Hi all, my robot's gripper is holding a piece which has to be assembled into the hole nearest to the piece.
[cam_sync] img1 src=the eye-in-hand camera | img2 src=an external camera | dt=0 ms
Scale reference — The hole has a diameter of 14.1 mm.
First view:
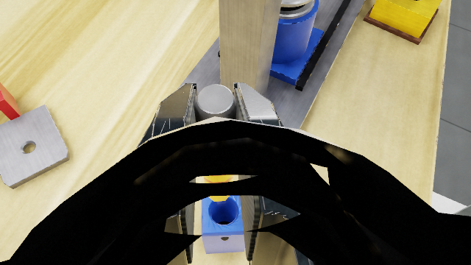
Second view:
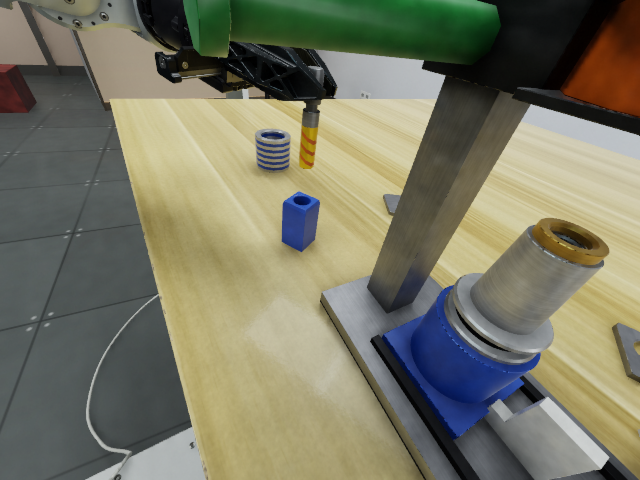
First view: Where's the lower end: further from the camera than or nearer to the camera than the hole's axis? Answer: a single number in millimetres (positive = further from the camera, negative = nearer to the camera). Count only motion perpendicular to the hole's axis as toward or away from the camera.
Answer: 0.0
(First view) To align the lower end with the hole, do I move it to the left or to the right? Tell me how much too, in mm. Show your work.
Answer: Lower end at [218, 189], hole at [223, 210]
Gap along the axis ≈ 31.1 mm
Pushed straight in, it lands at [220, 210]
Its miss has a component of 3.7 px to the left
Scale that way ≈ 1.93 px/mm
Offset = 3.7 / 1.93 = 1.9 mm
Final answer: 1.9 mm right
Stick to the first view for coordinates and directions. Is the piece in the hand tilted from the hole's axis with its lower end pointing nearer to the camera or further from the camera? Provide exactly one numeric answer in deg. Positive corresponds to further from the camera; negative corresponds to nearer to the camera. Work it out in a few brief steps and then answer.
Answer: If it were straight, the piece would be seen about 21° from end-on
It's seen about 22° from end-on
Its back end leans 22 - 21 = 1° further from the camera, so its lower end points nearer to the camera
Final answer: -1
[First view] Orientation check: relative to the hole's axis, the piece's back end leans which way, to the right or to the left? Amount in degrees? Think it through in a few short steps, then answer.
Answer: Lower end at [218, 189]
50 mm back along its center line: [216, 129]
If it were straight, that would be at [215, 130]
The difference has a component of 0.7 px to the right
At about 3.2 px/mm, that's 0.7 / 3.2 = 0.2 mm
Its back end leans asin(0.2 / 50) = 0° that way
Final answer: 0 deg
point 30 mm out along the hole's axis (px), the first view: [223, 189]
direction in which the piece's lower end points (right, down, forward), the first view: [-0.03, 0.52, 0.85]
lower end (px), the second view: [306, 165]
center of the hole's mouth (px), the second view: [301, 200]
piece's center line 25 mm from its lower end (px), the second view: [309, 133]
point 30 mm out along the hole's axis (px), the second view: [304, 167]
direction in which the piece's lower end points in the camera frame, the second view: [-0.13, 0.74, 0.66]
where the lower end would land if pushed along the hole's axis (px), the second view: [303, 199]
